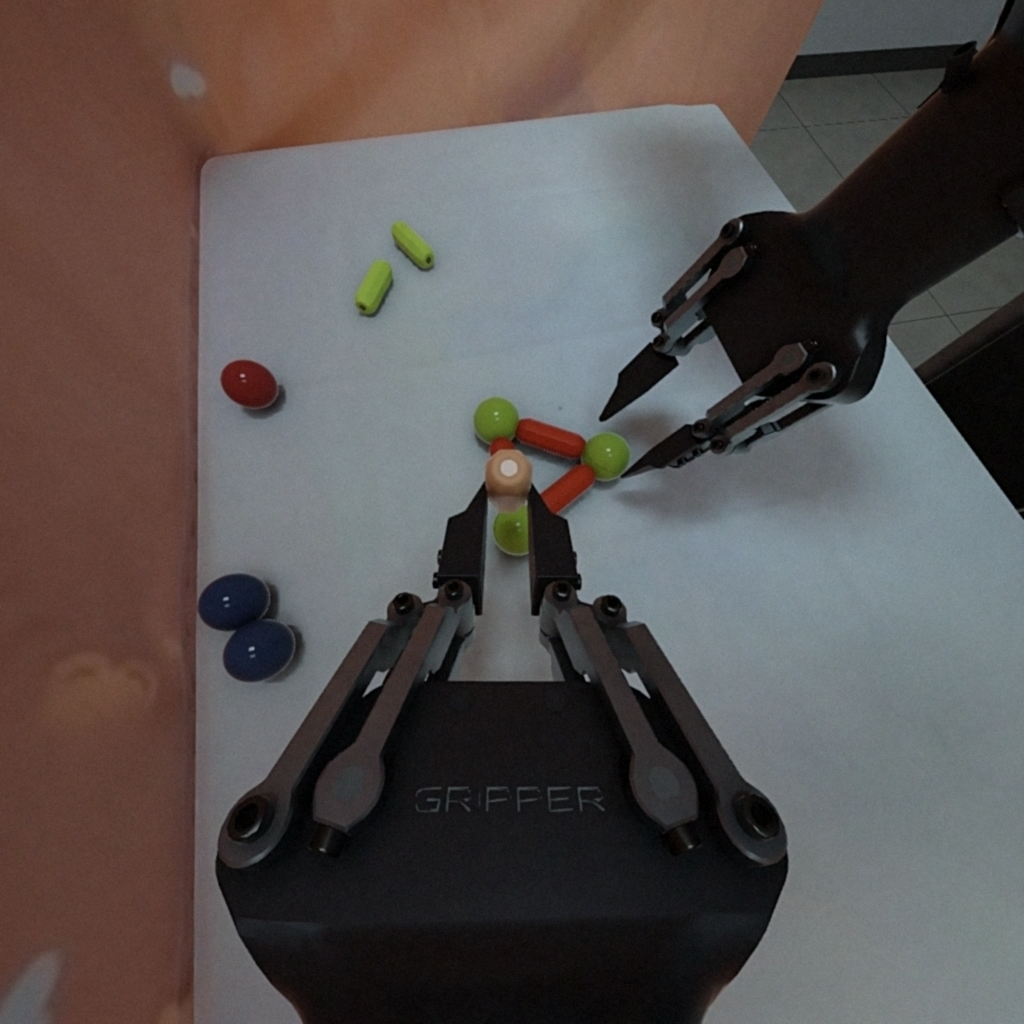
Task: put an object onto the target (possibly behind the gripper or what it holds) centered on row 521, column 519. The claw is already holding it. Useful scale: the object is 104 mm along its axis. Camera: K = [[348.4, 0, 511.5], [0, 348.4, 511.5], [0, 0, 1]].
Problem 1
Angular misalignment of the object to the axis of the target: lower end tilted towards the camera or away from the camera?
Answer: Away
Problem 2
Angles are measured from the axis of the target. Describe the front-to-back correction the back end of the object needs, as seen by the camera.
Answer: Leaning away from the camera
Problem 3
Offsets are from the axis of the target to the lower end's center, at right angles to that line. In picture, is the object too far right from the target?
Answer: No
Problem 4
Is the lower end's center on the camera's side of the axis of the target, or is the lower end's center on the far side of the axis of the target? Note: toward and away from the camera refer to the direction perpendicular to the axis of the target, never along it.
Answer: Far side
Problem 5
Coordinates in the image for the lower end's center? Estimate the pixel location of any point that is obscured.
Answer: (507, 507)
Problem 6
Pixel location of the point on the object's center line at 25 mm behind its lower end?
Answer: (507, 498)
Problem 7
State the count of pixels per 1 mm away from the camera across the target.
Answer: 1.5
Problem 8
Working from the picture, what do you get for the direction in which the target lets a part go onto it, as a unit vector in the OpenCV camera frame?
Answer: [-0.03, 0.31, 0.95]
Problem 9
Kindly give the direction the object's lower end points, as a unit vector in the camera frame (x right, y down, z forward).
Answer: [-0.02, 0.17, 0.99]
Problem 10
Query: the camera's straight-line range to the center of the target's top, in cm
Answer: 21.6 cm
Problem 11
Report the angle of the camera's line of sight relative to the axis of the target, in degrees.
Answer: 17
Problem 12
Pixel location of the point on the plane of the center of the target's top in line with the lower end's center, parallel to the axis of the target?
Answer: (506, 516)
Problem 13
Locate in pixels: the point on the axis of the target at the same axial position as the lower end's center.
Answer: (520, 512)
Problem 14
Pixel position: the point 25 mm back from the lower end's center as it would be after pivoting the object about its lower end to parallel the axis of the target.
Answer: (508, 491)
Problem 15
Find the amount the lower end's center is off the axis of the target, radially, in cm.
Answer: 0.8
